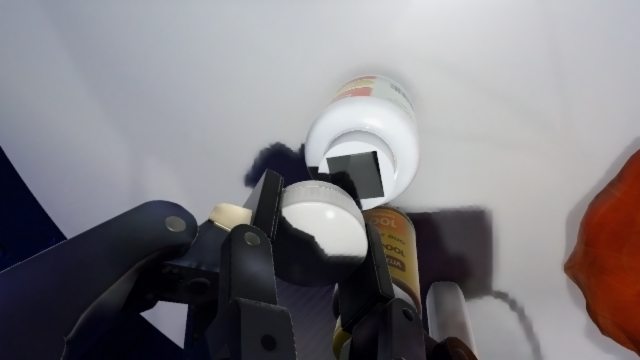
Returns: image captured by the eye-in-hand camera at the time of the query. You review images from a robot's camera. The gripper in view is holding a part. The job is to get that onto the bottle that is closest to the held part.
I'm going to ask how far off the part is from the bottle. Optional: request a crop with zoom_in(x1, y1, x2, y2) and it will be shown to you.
zoom_in(230, 90, 490, 350)
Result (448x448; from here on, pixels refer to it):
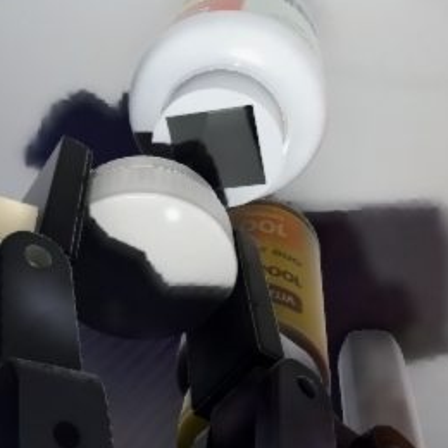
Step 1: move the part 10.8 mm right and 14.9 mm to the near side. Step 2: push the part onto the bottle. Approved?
Not yet. Swing the part's back end 12° left, pivoting on its leading end. Then make that move, and push it straight on.
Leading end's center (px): [143, 224]
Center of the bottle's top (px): [216, 150]
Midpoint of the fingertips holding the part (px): [142, 218]
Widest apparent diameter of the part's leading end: 158 px
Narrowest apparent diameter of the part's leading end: 128 px
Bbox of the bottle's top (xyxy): [151, 88, 283, 207]
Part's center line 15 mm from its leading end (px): [142, 268]
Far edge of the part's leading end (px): [125, 282]
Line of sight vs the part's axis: 37°
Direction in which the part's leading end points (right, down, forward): [0.00, -0.50, 0.87]
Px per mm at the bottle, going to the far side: 3.7
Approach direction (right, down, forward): [0.20, -0.43, 0.88]
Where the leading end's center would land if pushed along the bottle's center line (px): [158, 187]
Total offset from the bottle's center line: 18.5 mm
